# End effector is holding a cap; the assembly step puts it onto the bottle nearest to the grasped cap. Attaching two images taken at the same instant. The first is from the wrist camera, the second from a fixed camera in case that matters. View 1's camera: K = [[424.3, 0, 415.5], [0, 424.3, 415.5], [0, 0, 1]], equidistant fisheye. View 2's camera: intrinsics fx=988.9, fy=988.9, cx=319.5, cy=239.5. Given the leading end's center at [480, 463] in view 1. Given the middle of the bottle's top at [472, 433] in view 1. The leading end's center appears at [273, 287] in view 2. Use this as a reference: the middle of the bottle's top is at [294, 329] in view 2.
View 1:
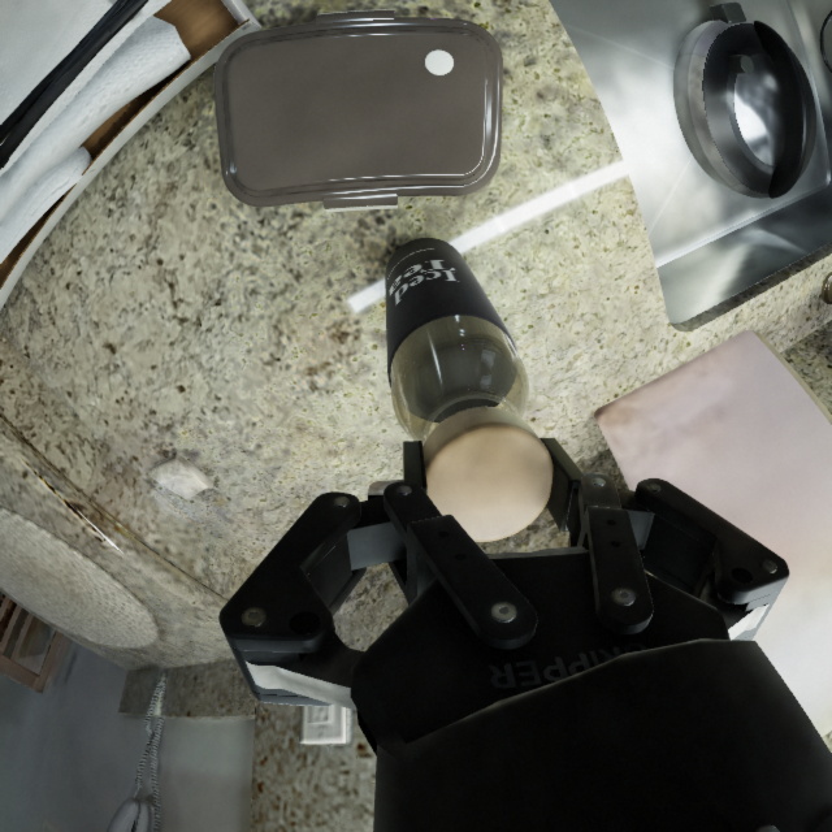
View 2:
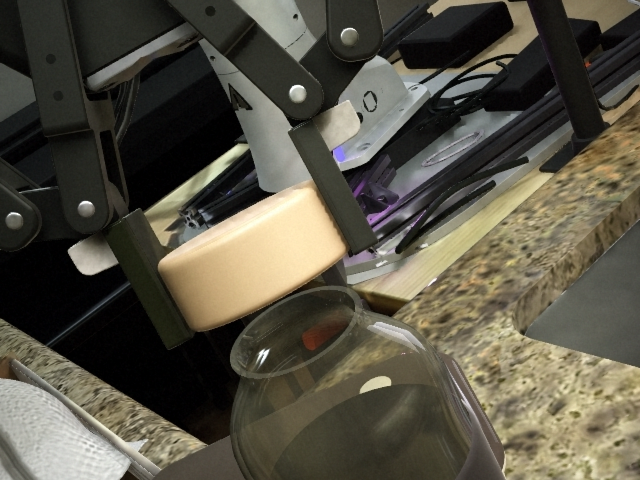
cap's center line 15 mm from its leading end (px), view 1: [486, 481]
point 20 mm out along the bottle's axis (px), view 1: [480, 466]
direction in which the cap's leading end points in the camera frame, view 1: [-0.04, -0.34, 0.94]
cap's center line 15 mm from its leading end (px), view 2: [247, 239]
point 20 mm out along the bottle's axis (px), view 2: [263, 272]
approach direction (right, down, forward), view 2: [0.42, 0.81, 0.41]
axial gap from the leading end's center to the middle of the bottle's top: 16 mm
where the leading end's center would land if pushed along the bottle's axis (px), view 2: [298, 332]
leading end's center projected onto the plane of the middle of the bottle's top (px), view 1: [473, 438]
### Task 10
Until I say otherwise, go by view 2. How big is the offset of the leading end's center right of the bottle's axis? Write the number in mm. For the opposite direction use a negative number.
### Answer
0
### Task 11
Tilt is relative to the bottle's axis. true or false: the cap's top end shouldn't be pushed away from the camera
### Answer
true
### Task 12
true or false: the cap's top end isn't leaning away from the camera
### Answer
false
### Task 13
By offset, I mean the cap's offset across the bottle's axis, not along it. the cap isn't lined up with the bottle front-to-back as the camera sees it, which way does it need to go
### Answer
back, away from the camera
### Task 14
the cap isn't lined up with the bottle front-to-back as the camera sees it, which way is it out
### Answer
forward, toward the camera
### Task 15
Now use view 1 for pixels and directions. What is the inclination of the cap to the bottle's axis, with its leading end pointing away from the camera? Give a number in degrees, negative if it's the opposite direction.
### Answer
17
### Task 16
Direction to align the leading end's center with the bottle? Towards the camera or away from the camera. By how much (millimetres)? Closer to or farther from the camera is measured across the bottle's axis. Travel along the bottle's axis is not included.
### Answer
3 mm towards
